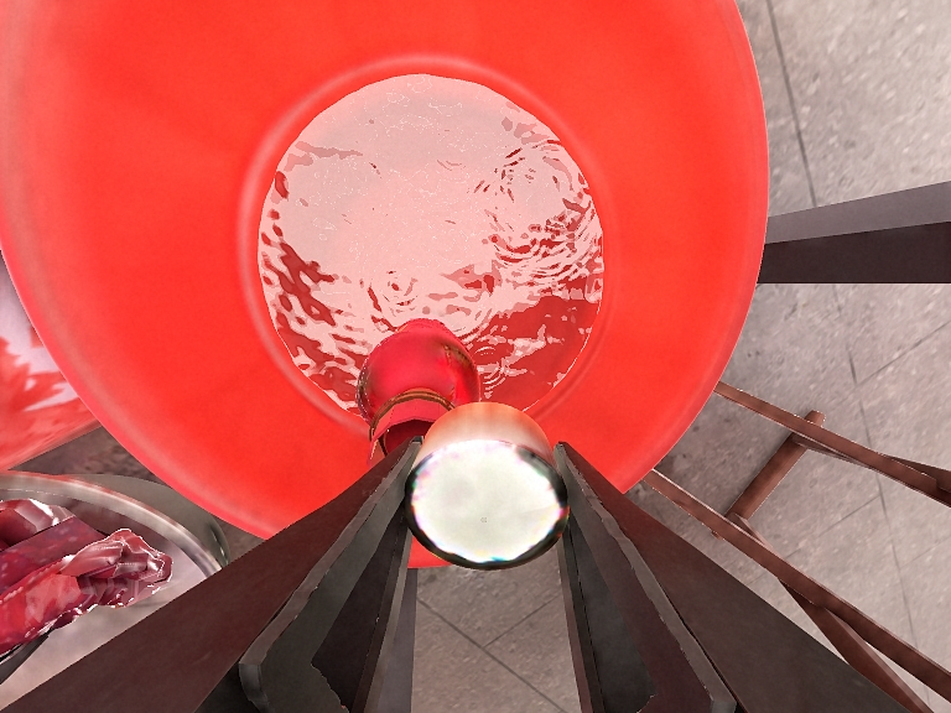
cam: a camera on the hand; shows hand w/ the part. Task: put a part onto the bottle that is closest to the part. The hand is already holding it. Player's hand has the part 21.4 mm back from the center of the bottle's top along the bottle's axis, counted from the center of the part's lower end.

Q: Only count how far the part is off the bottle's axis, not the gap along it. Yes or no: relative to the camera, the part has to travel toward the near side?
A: No
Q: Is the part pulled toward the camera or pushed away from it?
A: pulled
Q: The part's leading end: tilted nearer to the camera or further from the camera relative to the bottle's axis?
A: Nearer
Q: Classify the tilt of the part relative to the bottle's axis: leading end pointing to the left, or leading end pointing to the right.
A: Right
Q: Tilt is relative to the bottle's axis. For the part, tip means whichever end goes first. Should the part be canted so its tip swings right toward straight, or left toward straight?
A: Left
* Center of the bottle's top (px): [416, 459]
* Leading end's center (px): [485, 458]
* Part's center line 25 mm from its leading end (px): [483, 520]
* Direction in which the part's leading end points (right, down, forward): [0.06, -0.30, 0.95]
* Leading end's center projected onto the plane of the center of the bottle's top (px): [476, 428]
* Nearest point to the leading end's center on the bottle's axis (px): [413, 496]
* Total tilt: 12°
